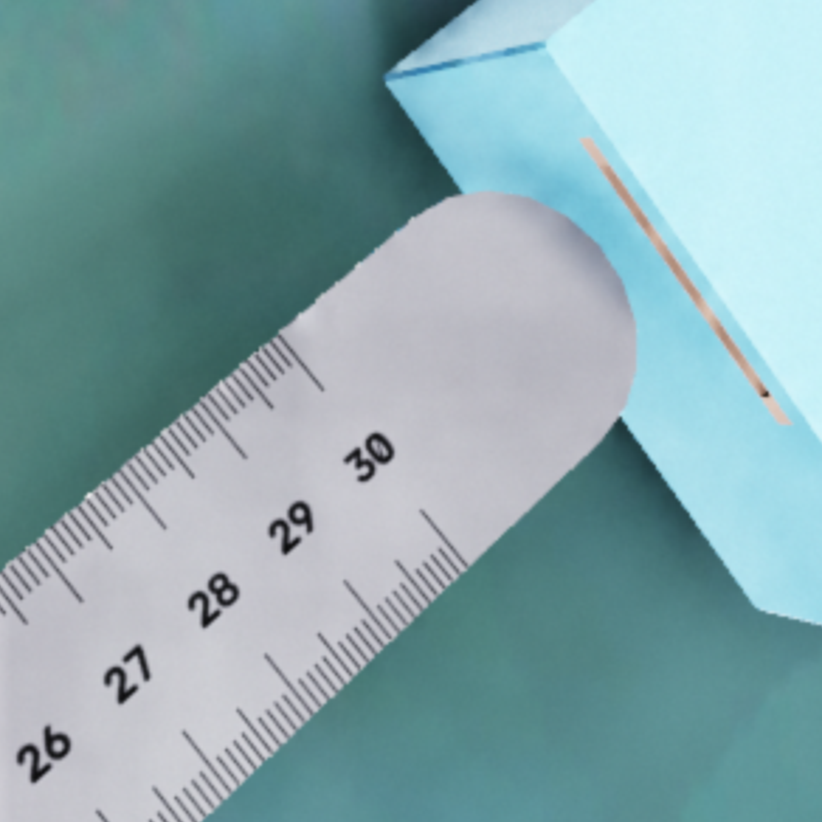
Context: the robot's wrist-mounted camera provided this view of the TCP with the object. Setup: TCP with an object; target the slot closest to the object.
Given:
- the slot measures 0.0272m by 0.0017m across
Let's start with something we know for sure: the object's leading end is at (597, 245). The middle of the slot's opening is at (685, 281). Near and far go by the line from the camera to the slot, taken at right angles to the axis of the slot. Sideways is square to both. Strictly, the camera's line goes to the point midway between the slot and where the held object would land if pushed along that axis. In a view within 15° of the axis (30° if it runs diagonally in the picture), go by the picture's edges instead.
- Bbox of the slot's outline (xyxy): [598, 164, 772, 397]
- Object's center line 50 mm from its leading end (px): (228, 578)
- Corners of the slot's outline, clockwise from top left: (598, 165), (608, 164), (772, 397), (760, 396)
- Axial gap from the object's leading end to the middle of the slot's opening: 3.1 mm
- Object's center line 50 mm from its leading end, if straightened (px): (211, 577)
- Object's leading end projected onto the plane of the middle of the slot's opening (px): (619, 226)
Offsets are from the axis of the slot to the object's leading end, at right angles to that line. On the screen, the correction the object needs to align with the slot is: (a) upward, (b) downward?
(b) downward
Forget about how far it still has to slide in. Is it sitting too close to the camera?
No
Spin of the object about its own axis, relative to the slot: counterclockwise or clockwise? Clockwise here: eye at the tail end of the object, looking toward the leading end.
Counterclockwise
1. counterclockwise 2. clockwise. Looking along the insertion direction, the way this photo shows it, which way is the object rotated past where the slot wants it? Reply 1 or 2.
1
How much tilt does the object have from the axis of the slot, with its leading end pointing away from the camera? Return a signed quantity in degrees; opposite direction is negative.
5
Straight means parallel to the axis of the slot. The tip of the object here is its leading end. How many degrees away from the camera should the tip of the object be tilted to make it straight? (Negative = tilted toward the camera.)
-5°
